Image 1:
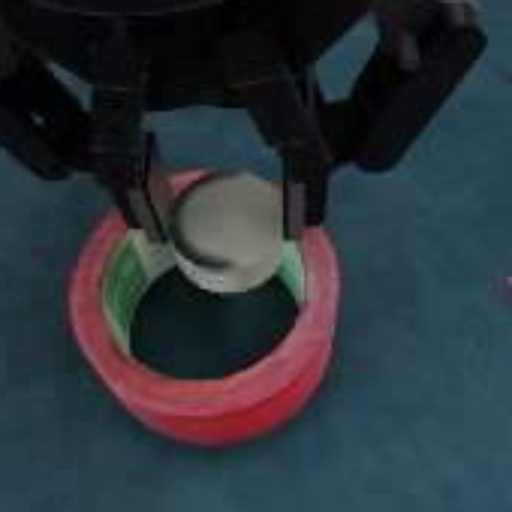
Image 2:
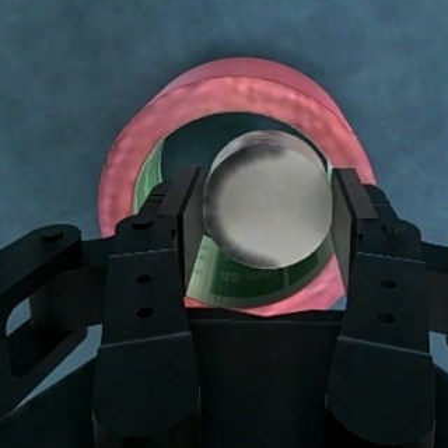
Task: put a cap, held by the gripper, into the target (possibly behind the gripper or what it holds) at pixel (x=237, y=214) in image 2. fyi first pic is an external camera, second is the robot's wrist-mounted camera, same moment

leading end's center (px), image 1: [230, 243]
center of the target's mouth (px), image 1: [201, 280]
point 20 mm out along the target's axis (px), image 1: [193, 254]
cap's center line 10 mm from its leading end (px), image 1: [227, 229]
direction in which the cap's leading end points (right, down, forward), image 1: [0.10, 0.40, 0.91]
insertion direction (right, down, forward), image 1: [0.09, 0.38, 0.92]
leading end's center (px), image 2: [267, 187]
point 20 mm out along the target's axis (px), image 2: [233, 242]
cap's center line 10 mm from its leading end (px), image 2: [267, 198]
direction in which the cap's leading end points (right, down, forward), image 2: [0.02, -0.19, 0.98]
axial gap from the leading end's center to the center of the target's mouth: 4.9 mm
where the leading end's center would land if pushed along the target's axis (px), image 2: [267, 181]
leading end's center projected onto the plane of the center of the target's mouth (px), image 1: [231, 250]

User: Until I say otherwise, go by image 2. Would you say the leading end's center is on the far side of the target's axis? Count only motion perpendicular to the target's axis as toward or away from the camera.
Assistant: no

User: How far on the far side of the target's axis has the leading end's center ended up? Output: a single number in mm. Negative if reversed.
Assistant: -13.2
